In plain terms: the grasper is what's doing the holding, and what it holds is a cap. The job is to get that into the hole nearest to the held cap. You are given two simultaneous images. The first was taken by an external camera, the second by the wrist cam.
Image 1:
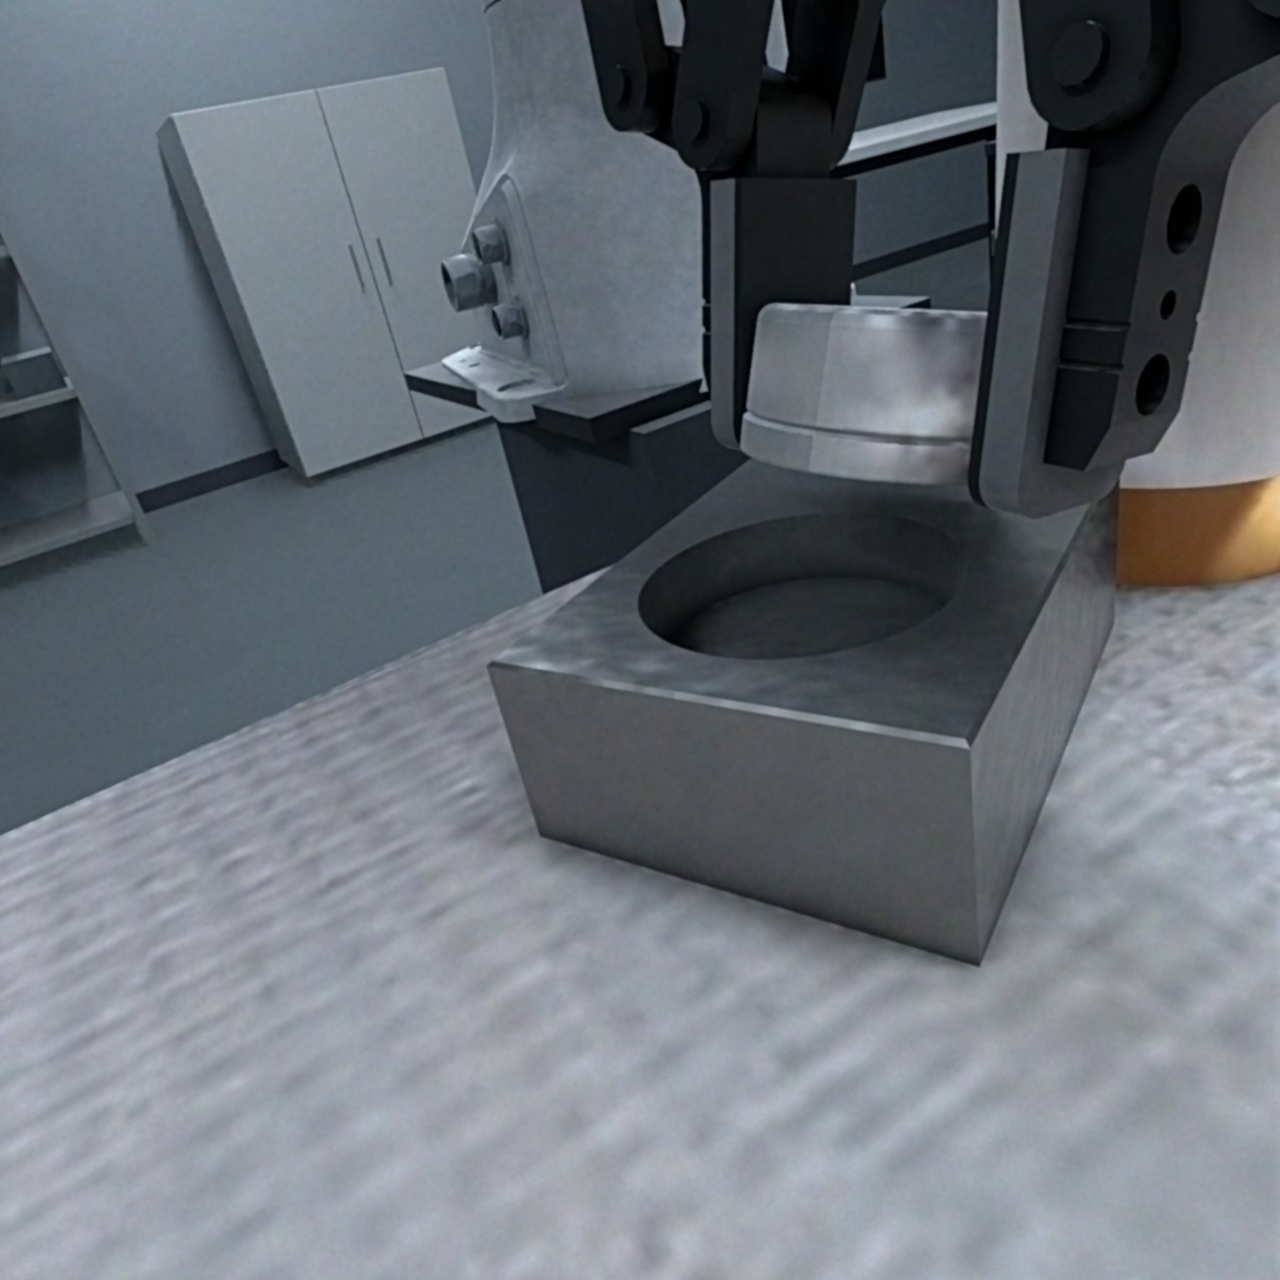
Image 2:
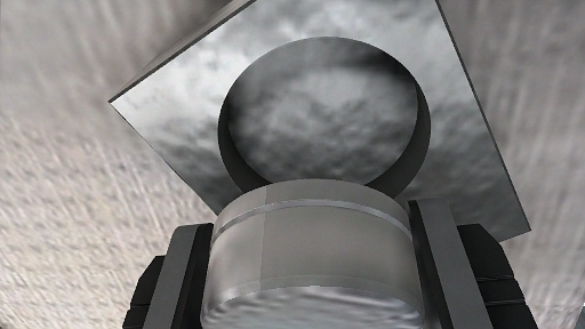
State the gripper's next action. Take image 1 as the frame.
Swing the cap's back end 12 degrees to the left and 10 degrees toward the viewer, pivoting on its leading end. Move the cap 14.2 mm to the left and 6.6 mm toward the viewer. Then guide it straight in.
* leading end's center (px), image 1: [889, 457]
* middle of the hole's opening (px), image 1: [796, 576]
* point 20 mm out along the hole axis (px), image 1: [778, 439]
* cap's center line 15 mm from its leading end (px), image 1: [904, 342]
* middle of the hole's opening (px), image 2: [322, 143]
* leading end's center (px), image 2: [311, 239]
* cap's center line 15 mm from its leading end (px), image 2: [313, 310]
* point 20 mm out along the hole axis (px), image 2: [326, 201]
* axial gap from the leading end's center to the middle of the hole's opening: 13.1 mm
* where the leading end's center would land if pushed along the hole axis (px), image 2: [310, 200]
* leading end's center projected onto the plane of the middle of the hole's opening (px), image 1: [896, 544]
